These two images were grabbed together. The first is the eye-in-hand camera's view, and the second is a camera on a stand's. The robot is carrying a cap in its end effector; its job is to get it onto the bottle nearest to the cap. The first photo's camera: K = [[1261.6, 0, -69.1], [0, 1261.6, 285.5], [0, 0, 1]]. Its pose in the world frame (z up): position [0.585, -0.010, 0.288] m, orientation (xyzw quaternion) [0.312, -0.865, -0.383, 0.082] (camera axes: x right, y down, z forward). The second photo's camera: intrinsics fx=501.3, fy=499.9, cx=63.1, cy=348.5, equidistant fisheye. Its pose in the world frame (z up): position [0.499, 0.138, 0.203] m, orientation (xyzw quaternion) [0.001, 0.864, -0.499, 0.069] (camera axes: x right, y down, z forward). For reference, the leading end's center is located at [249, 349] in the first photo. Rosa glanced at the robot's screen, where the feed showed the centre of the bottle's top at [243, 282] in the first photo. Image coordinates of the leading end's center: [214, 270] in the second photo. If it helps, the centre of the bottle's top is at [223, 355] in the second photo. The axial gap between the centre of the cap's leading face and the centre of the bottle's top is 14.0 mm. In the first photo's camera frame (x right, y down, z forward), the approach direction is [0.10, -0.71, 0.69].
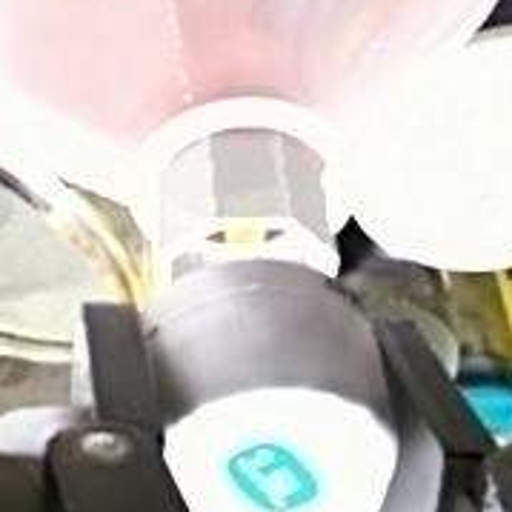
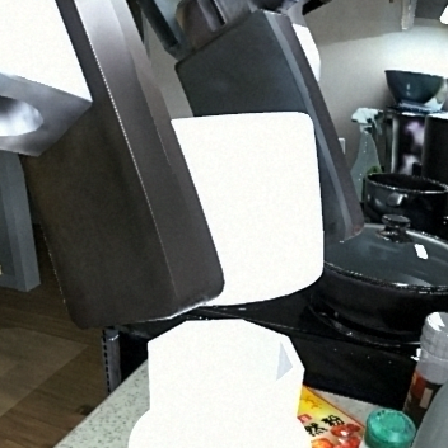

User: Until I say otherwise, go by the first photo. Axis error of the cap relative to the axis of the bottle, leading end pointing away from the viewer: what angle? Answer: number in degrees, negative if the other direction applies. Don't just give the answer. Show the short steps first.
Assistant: If it were straight, the cap would be seen about 49° from end-on
It's seen about 44° from end-on
Its rear end leans 49 - 44 = 5° toward the viewer, so its leading end points away from the viewer
So: +5
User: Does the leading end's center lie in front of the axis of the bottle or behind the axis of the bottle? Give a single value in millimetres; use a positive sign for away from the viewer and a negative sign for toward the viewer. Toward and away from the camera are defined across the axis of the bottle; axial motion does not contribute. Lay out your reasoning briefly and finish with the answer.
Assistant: The first photo: leading end at [249, 349], bottle at [243, 282]
The second photo: leading end at [214, 270], bottle at [223, 355]
Let g be the gap along the axis, d the offset away from the first photo's camera, and s the offset to the right in the first photo
s ≈ -0.1 mm
In the first photo it looks 8.8 mm out along the axis: 0.72 g + 0.7 d = 8.8
In the second photo it looks 12.3 mm out along the axis: 0.86 g - 0.22 d + 0.47 s = 12.3
Solving: g = 13.9 mm, d = -1.7 mm
So: -1.7
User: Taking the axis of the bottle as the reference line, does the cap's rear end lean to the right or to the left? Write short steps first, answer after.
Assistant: Leading end at [249, 349]
20 mm back along its center line: [270, 464]
If it were straight, that would be at [262, 474]
The difference has a component of 8.6 px to the right
At about 8.66 px/mm, that's 8.6 / 8.66 = 1.0 mm
Its rear end leans asin(1.0 / 20) = 3° that way, so its leading end points to the left
So: right
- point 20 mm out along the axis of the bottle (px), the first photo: [255, 393]
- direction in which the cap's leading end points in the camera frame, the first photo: [0.07, -0.65, 0.76]
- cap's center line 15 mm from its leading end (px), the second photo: [206, 168]
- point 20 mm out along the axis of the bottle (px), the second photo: [226, 232]
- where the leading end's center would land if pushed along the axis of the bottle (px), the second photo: [213, 352]
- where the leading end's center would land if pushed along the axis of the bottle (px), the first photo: [241, 273]
